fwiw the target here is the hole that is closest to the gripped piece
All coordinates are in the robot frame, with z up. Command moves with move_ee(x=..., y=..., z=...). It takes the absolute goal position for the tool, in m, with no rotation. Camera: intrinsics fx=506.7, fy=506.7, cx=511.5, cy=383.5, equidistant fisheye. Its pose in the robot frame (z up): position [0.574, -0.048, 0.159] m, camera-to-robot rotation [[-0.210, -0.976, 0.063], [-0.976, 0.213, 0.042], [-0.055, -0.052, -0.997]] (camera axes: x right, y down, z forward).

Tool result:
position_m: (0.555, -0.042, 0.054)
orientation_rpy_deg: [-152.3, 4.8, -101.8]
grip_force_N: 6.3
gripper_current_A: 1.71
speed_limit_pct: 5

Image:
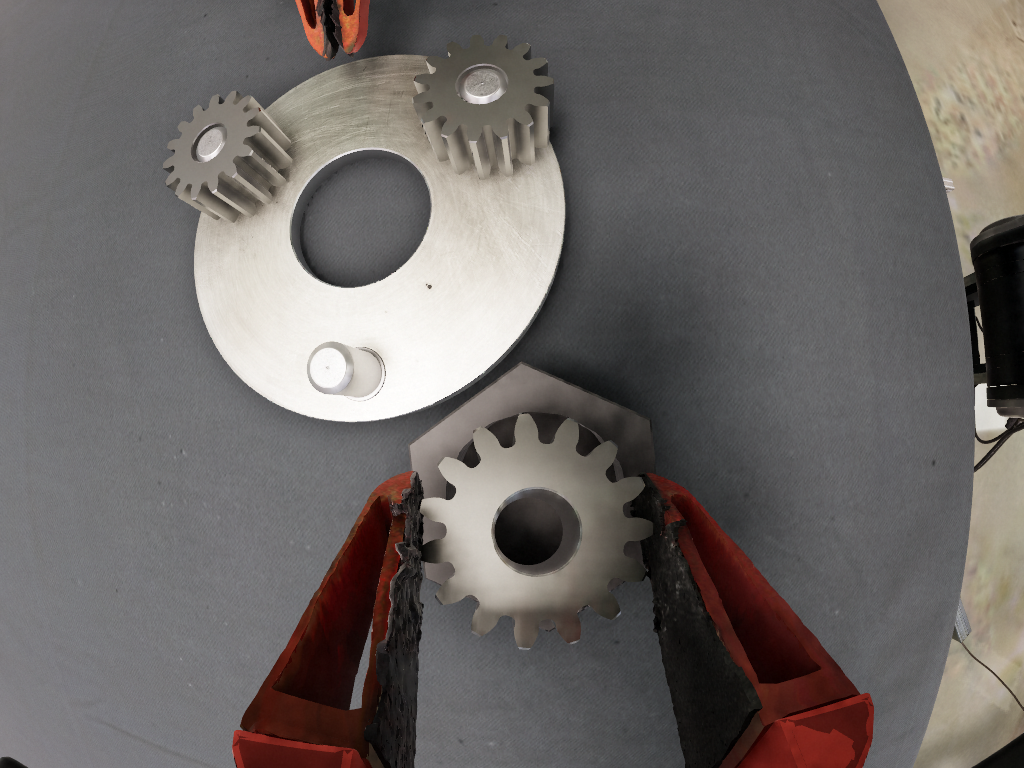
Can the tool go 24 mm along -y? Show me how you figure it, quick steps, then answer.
Now at (0.555, -0.042, 0.054)
Move by (0.000, -0.024, 0.000)
x: 0.555 + 0.000 = 0.555
y: -0.042 - 0.024 = -0.066
z: 0.054 + 0.000 = 0.054
So: move_ee(x=0.555, y=-0.066, z=0.054)
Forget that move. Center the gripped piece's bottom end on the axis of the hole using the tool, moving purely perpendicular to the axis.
move_ee(x=0.559, y=-0.044, z=0.054)
